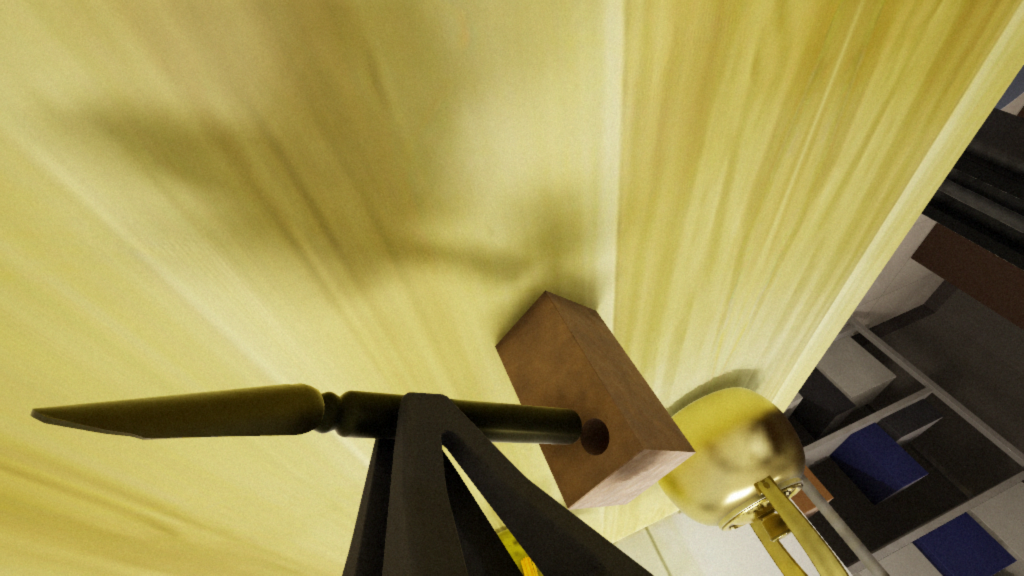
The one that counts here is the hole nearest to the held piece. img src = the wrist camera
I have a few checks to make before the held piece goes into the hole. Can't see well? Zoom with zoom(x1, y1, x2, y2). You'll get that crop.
zoom(470, 350, 640, 520)
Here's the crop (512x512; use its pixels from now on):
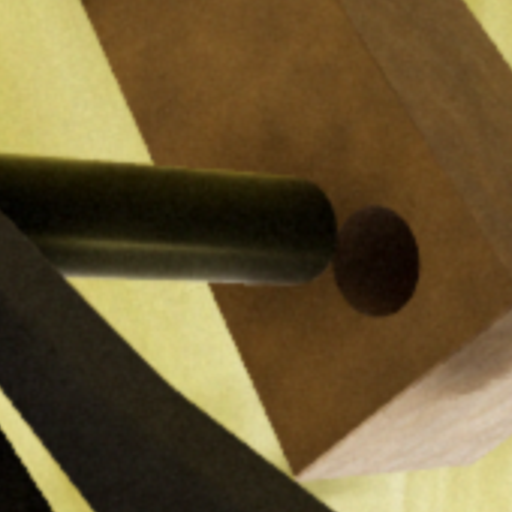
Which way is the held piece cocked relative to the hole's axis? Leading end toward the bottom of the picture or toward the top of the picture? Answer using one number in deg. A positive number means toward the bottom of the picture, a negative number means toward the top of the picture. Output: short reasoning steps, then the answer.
Leading end at (298, 230)
30 mm back along its center line: (136, 225)
If it were straight, that would be at (137, 213)
The difference has a component of 11.5 px toward the bottom of the picture
At about 8.96 px/mm, that's 11.5 / 8.96 = 1.3 mm
Its back end leans asin(1.3 / 30) = 2° that way, so its leading end points toward the top of the picture
So: -2
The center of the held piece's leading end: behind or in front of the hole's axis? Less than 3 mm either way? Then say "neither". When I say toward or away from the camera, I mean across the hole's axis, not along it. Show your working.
Leading end at (298, 230), hole at (375, 260)
Gap along the axis ≈ 11.3 mm
Pushed straight in, it lands at (350, 235)
Its miss has a component of 25.6 px away from the viewer
Scale that way ≈ 6.1 px/mm
Offset = 25.6 / 6.1 = 4.2 mm
So: behind
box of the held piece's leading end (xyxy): [259, 176, 340, 284]
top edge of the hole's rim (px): (376, 205)
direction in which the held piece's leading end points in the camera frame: [0.72, 0.23, 0.66]
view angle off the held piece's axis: 39°
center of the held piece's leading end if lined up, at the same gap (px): (323, 256)
